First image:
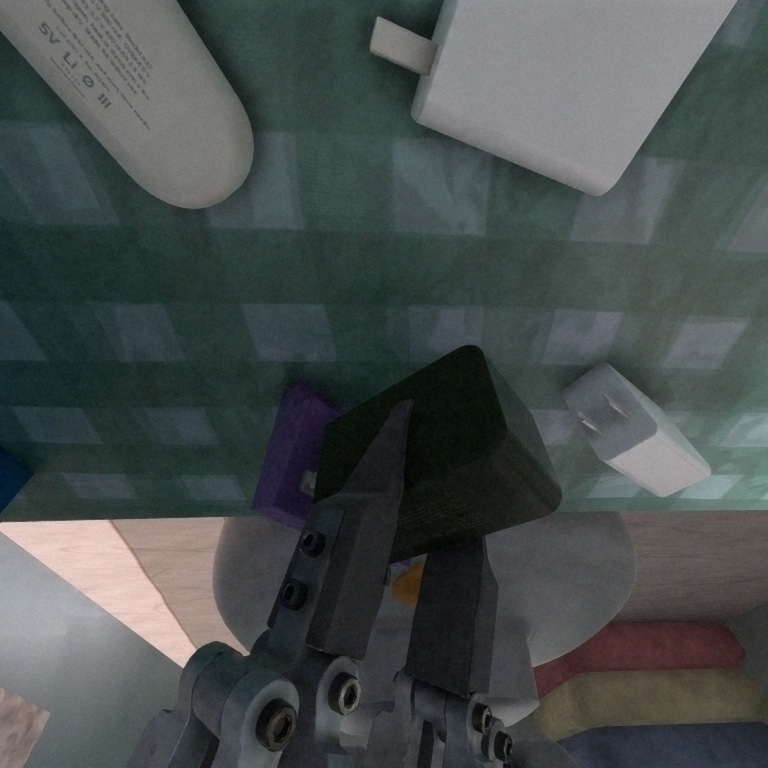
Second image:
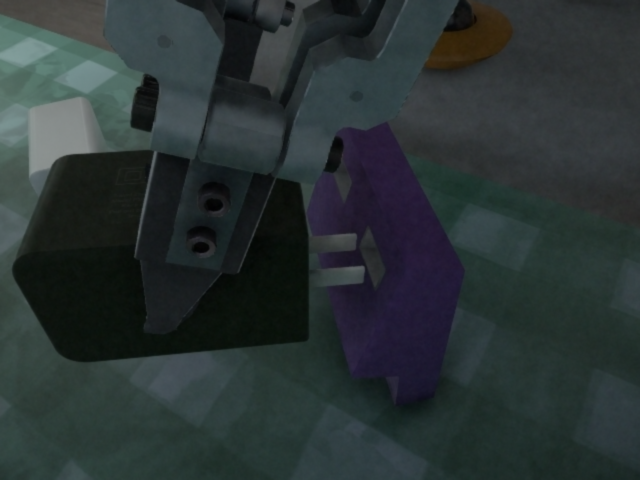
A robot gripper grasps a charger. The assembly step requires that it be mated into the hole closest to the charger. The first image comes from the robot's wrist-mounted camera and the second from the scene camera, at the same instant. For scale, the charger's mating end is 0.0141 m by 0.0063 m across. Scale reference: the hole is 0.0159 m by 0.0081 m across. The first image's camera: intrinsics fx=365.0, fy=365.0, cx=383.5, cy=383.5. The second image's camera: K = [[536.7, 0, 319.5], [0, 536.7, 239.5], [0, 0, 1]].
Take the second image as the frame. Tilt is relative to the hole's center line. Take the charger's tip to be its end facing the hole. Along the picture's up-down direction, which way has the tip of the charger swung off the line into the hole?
Upward

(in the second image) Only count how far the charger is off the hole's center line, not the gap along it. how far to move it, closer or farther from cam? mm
farther, 2 mm

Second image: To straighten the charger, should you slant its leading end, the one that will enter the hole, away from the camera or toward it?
away

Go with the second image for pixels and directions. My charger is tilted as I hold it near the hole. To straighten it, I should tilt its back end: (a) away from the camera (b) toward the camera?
b
